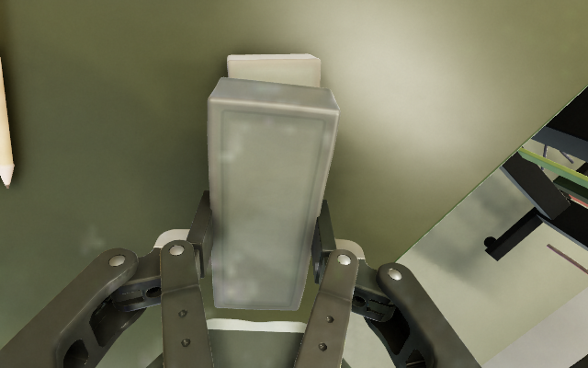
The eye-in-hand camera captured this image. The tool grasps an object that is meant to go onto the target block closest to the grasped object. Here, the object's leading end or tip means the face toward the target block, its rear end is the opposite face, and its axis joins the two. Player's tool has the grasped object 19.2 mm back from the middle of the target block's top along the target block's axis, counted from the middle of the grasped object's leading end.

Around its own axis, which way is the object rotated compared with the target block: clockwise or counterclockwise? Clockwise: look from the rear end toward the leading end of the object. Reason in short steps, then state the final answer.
Across its leading end, its midline runs from [220, 192] to [310, 198]
Matched to the target block, that would run from [221, 195] to [310, 195]
So it's rolled about 6° clockwise
Answer: Clockwise
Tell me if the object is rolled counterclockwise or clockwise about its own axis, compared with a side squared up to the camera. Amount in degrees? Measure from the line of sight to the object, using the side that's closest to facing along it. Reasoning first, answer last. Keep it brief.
Across its leading end, its midline runs from [220, 192] to [310, 198]
Square to the camera, that would run from [220, 193] to [310, 197]
So it's rolled about 2° clockwise
Answer: Clockwise, 2°
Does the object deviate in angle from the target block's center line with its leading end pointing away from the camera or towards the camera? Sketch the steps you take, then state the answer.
Leading end at [266, 195]
20 mm back along its center line: [265, 219]
If it were straight, that would be at [270, 215]
The difference has a component of 2.6 px away from the camera
At about 1.65 px/mm, that's 2.6 / 1.65 = 1.6 mm
Its rear end leans asin(1.6 / 20) = 5° that way, so its leading end points towards the camera
Answer: Towards
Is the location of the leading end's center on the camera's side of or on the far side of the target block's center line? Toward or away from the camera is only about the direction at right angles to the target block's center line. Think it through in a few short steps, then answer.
Leading end at [266, 195], target block at [278, 169]
Gap along the axis ≈ 19.2 mm
Pushed straight on, it lands at [263, 180]
Its miss has a component of 6.5 px away from the camera
Scale that way ≈ 1.47 px/mm
Offset = 6.5 / 1.47 = 4.4 mm
Answer: Far side
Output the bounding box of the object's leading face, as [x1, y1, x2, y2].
[219, 75, 331, 273]
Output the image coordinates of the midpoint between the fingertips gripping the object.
[265, 206]
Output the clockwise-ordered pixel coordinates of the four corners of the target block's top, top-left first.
[227, 60], [322, 59], [313, 245], [244, 253]
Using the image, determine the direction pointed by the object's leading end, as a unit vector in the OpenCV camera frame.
[-0.04, -0.56, 0.83]
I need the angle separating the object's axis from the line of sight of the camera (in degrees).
36°
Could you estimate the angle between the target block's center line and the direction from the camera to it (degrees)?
26°
